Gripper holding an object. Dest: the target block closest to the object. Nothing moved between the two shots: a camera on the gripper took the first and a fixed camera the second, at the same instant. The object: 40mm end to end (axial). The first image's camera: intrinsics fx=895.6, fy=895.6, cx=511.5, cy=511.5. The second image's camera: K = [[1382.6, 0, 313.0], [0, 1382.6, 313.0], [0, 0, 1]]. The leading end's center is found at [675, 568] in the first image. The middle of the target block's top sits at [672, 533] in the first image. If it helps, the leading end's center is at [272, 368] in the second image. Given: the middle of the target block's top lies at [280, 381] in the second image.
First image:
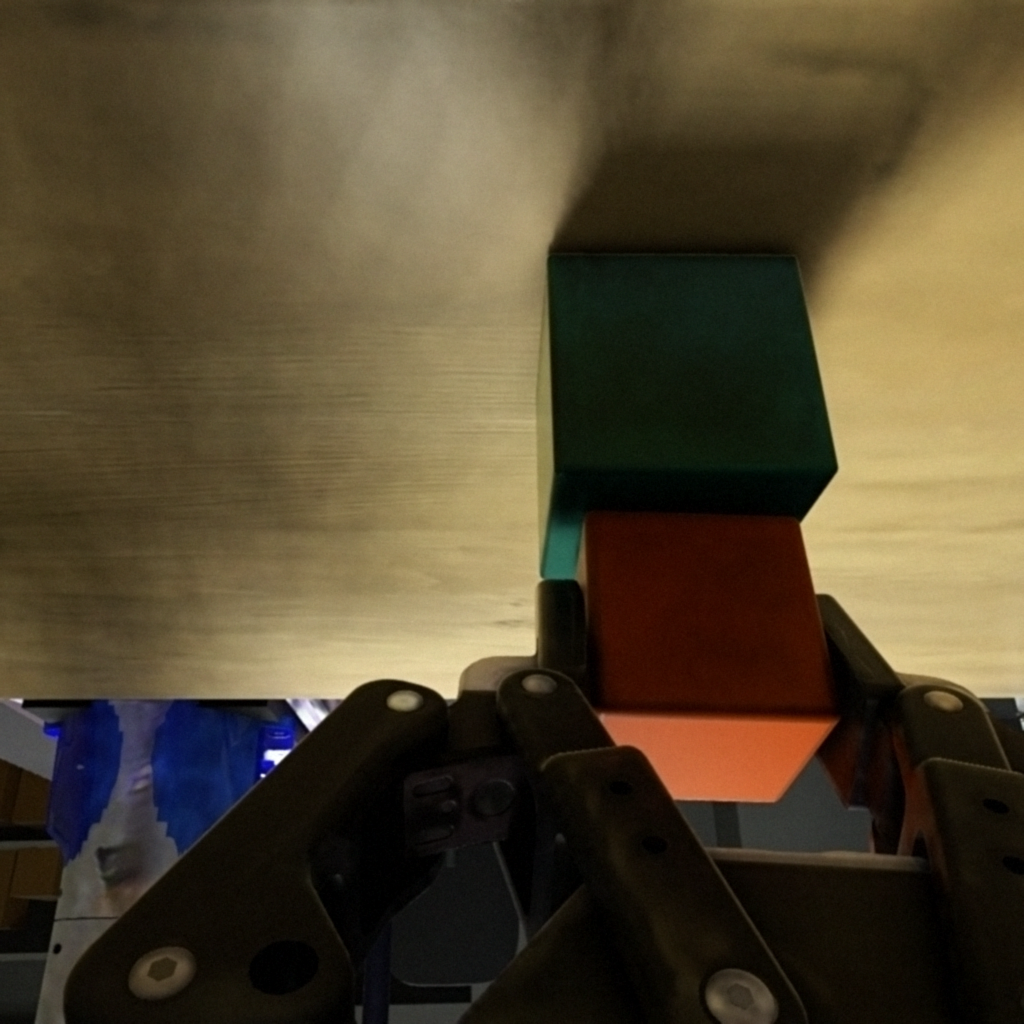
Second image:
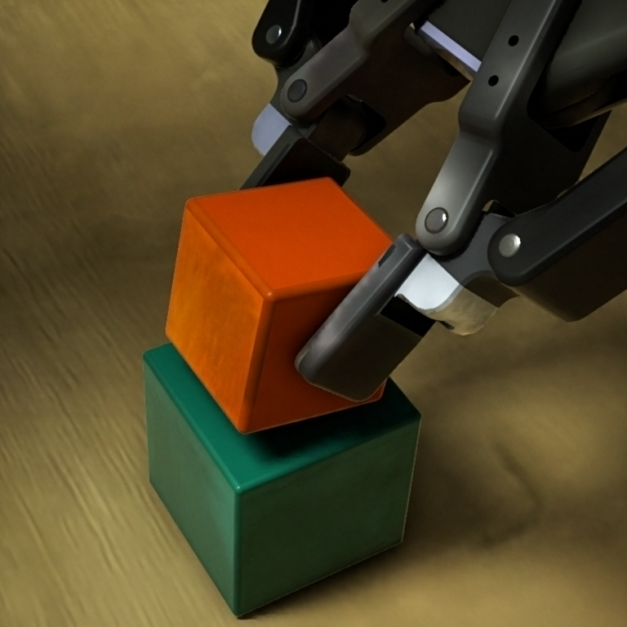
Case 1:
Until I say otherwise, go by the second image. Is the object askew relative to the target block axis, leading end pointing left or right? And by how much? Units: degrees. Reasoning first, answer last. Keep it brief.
Leading end at [272, 368]
30 mm back along its center line: [294, 265]
If it were straight, that would be at [276, 274]
The difference has a component of 17.9 px right
At about 4.47 px/mm, that's 17.9 / 4.47 = 4.0 mm
Its tail end leans asin(4.0 / 30) = 8° that way, so its leading end points left
Answer: Left, 8 deg
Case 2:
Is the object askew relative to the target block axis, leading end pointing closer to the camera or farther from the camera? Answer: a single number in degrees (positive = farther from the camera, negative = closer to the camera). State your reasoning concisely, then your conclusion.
If it were straight, the object would be seen about 44° from end-on
It's seen about 52° from end-on
Its tail end leans 52 - 44 = 8° farther from the camera, so its leading end points closer to the camera
Answer: -8
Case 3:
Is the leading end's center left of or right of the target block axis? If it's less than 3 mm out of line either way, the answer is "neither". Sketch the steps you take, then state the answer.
Leading end at [272, 368], target block at [280, 381]
Gap along the axis ≈ 6.4 mm
Pushed straight on, it lands at [271, 386]
Its miss has a component of 8.8 px left
Scale that way ≈ 4.15 px/mm
Offset = 8.8 / 4.15 = 2.1 mm
Answer: neither
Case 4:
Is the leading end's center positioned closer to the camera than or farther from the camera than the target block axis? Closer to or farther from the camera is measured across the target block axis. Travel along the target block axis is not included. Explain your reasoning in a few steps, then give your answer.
The second image: leading end at [272, 368], target block at [280, 381]
The first image: leading end at [675, 568], target block at [672, 533]
Let g be the gap along the axis, d the offset away from the second image's camera, and s the offset to the right in the second image
s ≈ -2.1 mm
In the second image it looks 3.0 mm out along the axis: 0.69 g + 0.72 d = 3.0
In the first image it looks 6.9 mm out along the axis: 0.91 g - 0.29 d - 0.3 s = 6.9
Solving: g = 6.3 mm, d = -1.9 mm
Answer: Closer
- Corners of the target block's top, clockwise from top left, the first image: [553, 471], [843, 470], [763, 580], [539, 582]
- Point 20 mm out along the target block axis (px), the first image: [682, 629]
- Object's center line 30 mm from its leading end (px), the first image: [689, 709]
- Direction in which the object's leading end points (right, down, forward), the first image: [0.02, -0.80, 0.60]
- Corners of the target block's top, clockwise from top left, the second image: [139, 350], [317, 286], [425, 414], [237, 492]
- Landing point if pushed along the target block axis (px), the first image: [672, 539]
